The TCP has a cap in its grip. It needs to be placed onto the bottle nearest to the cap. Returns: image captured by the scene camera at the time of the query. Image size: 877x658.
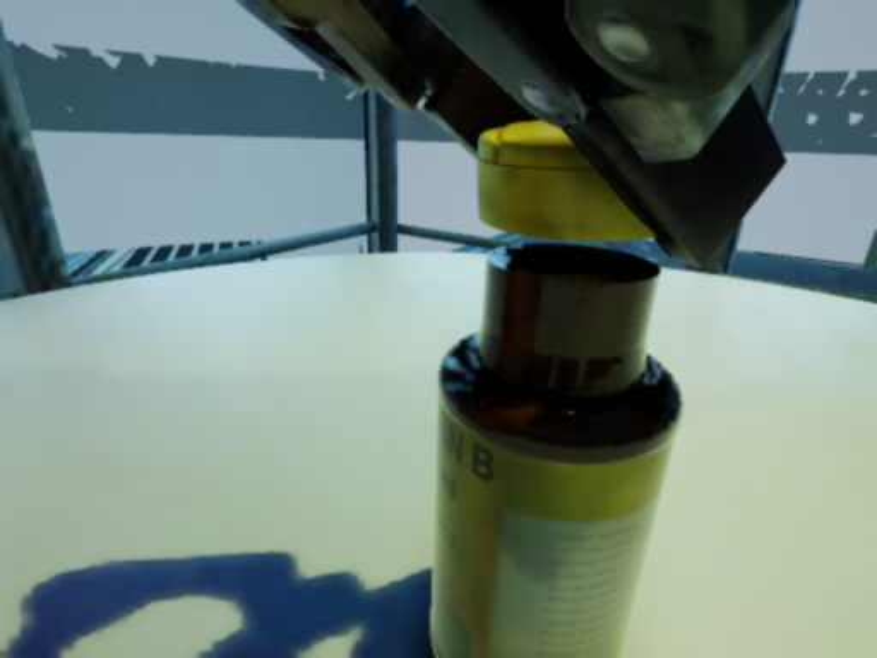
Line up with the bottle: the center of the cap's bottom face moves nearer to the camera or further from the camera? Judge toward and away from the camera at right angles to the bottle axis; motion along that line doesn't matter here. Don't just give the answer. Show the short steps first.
Leading end at (577, 214), bottle at (570, 260)
Gap along the axis ≈ 7.7 mm
Pushed straight on, it lands at (572, 252)
Its miss has a component of 8.1 px further from the camera
Scale that way ≈ 1.06 px/mm
Offset = 8.1 / 1.06 = 7.6 mm
Answer: nearer

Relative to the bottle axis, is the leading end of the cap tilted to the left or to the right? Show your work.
Leading end at (577, 214)
10 mm back along its center line: (582, 161)
If it were straight, that would be at (584, 161)
The difference has a component of 1.6 px to the left
At about 5.41 px/mm, that's 1.6 / 5.41 = 0.3 mm
Its top leans asin(0.3 / 10) = 2° that way, so its leading end points to the right
Answer: right

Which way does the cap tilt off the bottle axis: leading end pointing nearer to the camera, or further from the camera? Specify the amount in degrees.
further, 5°
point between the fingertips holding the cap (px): (630, 193)
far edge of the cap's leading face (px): (579, 195)
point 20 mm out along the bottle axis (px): (584, 148)
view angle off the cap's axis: 77°
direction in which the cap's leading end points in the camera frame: [0.03, 0.90, 0.44]
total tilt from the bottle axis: 5°
